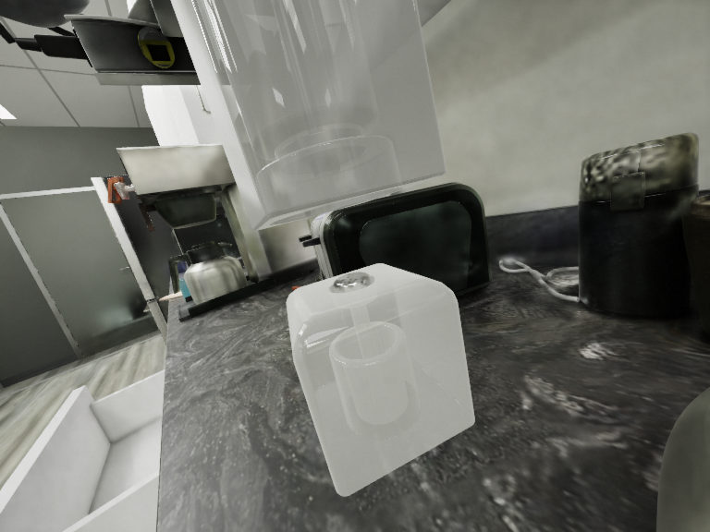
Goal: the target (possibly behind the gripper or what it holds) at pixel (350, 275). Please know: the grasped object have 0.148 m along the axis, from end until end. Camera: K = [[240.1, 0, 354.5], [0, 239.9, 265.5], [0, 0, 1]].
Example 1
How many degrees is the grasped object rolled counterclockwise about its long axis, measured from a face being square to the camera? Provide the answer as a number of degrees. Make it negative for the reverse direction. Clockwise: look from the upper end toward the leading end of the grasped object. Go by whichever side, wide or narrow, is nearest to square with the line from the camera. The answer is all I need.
23
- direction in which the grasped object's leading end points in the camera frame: [0.26, 0.94, 0.21]
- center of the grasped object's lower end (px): (336, 207)
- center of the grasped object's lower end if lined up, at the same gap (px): (333, 208)
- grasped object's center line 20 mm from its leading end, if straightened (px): (319, 136)
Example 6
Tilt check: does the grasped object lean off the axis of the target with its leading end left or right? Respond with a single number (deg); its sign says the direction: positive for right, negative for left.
2
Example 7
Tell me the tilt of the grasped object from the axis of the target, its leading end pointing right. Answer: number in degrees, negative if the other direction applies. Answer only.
2
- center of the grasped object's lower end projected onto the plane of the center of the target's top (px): (353, 275)
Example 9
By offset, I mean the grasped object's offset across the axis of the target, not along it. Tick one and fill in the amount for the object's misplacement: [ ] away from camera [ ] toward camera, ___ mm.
Toward camera, 2.1 mm
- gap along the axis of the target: 22.3 mm
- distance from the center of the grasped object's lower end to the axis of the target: 2.4 mm
